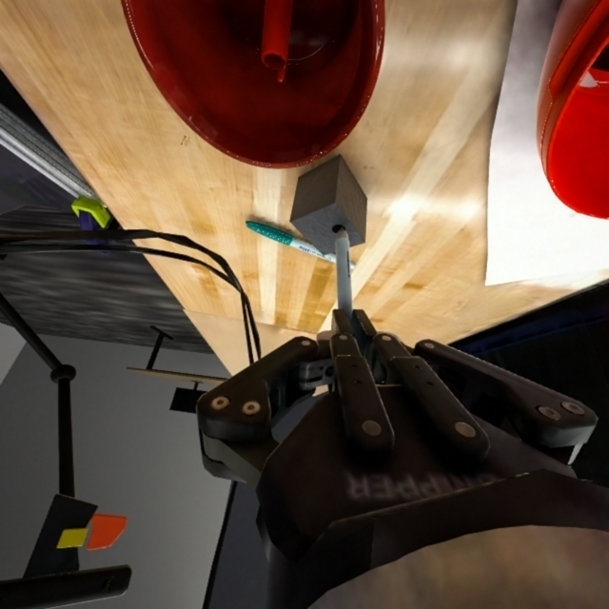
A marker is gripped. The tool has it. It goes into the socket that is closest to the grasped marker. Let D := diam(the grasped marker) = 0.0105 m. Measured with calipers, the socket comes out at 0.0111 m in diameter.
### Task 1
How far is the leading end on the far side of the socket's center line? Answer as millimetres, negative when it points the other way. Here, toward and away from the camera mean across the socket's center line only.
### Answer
-4.5
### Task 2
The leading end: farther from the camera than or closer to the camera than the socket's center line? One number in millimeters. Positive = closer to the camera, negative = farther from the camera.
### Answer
4.5
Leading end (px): (341, 226)
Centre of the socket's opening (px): (338, 229)
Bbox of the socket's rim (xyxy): [331, 224, 345, 233]
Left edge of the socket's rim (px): (331, 228)
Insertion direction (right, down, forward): [0.13, -0.90, 0.41]
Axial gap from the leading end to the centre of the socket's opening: 1.4 mm
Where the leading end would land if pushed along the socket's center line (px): (341, 225)
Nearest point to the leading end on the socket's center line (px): (338, 230)
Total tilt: 6 degrees
